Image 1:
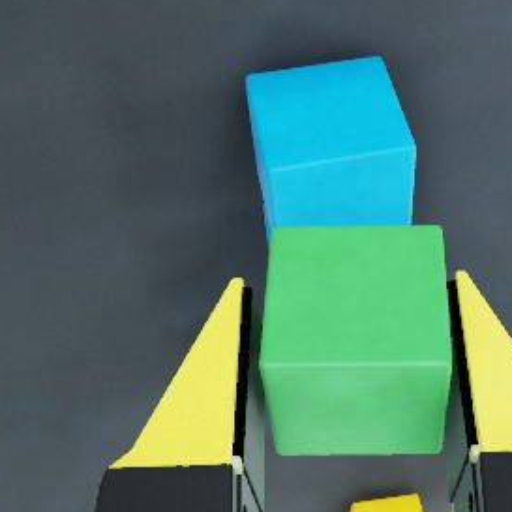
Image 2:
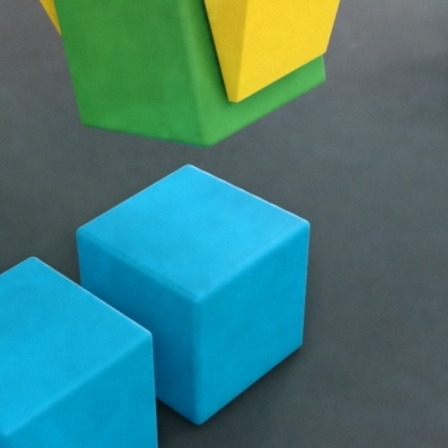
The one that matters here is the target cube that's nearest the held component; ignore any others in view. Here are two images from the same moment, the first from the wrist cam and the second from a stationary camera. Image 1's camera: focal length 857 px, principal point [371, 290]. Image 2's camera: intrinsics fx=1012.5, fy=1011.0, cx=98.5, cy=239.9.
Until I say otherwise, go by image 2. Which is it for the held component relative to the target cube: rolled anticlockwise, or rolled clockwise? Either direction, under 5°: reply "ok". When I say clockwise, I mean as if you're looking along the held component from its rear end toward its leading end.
ok
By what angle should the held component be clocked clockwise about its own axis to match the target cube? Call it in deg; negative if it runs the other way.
1
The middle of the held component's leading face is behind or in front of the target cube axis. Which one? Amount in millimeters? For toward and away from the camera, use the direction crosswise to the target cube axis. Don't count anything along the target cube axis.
5.0 mm behind
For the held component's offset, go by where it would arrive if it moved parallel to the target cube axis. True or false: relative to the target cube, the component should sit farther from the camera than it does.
False
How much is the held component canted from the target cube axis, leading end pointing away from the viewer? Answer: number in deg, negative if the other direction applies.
-10
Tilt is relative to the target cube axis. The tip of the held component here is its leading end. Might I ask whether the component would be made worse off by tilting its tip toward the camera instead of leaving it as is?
Yes
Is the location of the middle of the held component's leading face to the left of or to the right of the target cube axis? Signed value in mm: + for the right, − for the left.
2.1
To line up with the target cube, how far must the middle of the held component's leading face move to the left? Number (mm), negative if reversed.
2.1
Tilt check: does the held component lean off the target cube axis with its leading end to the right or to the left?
Right
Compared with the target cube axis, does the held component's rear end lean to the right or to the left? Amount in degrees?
9° left
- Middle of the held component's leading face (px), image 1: [358, 276]
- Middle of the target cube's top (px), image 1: [344, 211]
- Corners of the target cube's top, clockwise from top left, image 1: [265, 171], [418, 146], [411, 245], [278, 269]
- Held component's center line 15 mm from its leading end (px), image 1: [357, 342]
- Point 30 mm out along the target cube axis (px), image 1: [378, 327]
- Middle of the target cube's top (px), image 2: [191, 224]
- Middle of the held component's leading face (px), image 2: [202, 105]
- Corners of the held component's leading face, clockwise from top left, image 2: [79, 127], [197, 69], [329, 82], [207, 151]
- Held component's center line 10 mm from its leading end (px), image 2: [192, 48]
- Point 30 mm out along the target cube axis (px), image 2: [189, 72]
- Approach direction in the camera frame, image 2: [0.07, 0.80, 0.59]
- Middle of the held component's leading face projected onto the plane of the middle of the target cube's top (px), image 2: [203, 208]
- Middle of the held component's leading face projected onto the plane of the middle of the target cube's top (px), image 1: [334, 196]
